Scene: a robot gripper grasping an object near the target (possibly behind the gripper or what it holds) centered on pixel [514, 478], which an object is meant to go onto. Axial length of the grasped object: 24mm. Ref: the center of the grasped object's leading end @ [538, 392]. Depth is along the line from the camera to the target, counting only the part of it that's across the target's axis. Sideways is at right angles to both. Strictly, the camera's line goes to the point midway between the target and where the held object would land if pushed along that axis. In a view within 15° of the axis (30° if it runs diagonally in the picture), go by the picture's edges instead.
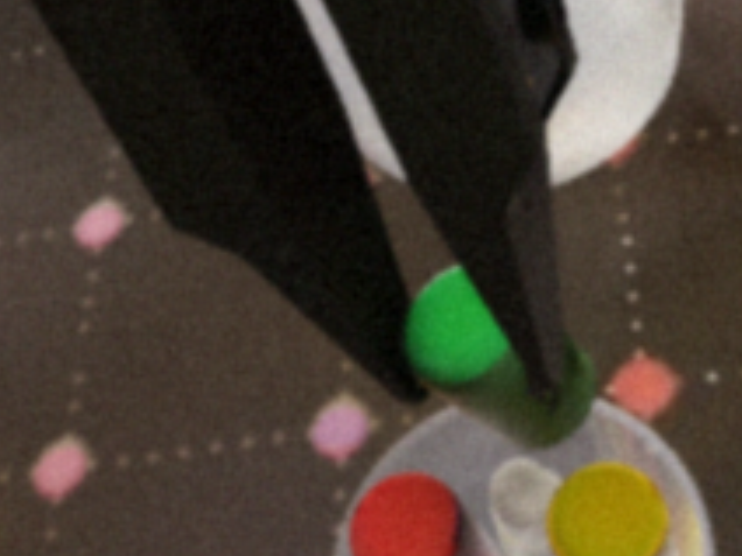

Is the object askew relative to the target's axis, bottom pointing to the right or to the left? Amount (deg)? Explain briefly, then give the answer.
Bottom at [538, 392]
20 mm back along its center line: [473, 335]
If it were straight, that would be at [508, 323]
The difference has a component of 35.2 px to the left
At about 8.53 px/mm, that's 35.2 / 8.53 = 4.1 mm
Its upper end leans asin(4.1 / 20) = 12° that way, so its bottom points to the right
Final answer: 12 deg right
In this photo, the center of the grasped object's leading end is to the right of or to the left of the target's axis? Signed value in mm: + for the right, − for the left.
8.7
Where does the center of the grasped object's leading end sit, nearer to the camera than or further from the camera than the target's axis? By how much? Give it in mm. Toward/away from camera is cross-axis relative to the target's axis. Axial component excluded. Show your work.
Bottom at [538, 392], target at [514, 478]
Gap along the axis ≈ 15.2 mm
Pushed straight on, it lands at [557, 432]
Its miss has a component of 19.5 px further from the camera
Scale that way ≈ 6.29 px/mm
Offset = 19.5 / 6.29 = 3.1 mm
Final answer: 3.1 mm further
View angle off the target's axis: 22 deg
